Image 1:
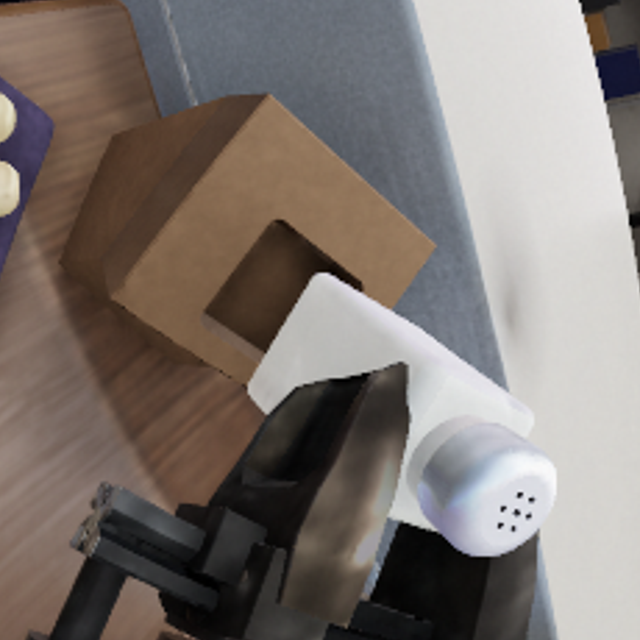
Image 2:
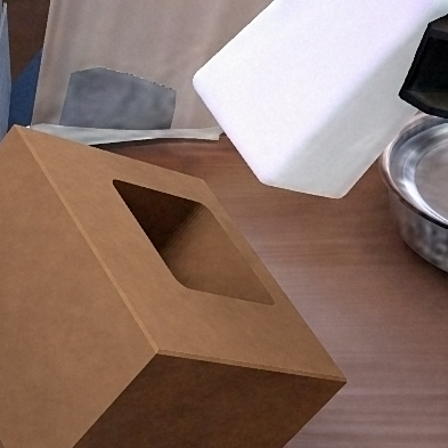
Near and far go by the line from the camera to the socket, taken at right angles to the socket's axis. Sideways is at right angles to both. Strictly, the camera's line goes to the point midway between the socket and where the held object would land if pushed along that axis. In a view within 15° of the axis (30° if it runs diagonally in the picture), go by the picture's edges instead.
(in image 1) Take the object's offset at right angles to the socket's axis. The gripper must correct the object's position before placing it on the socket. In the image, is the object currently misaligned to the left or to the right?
To the right

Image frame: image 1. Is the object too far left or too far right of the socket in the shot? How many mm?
Right, 2.5 mm

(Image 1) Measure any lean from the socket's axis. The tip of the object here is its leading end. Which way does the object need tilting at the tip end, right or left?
Left

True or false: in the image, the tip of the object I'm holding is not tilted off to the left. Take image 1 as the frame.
True

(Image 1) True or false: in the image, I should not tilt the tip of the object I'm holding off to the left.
False

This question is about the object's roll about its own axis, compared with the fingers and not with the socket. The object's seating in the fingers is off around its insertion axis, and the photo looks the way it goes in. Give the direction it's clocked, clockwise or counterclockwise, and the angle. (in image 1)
counterclockwise, 7°

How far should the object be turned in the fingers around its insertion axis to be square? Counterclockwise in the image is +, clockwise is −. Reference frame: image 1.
-7°

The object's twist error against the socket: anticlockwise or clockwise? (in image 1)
The twist error is anticlockwise.

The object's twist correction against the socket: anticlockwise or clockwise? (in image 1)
The twist correction is clockwise.

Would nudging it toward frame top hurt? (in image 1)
No

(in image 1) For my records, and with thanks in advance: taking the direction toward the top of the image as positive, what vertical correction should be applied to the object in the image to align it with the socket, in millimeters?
+6.2 mm

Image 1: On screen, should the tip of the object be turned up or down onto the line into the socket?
up

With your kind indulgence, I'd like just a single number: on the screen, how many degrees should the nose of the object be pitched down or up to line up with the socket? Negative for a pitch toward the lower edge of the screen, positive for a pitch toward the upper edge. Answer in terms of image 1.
+2°
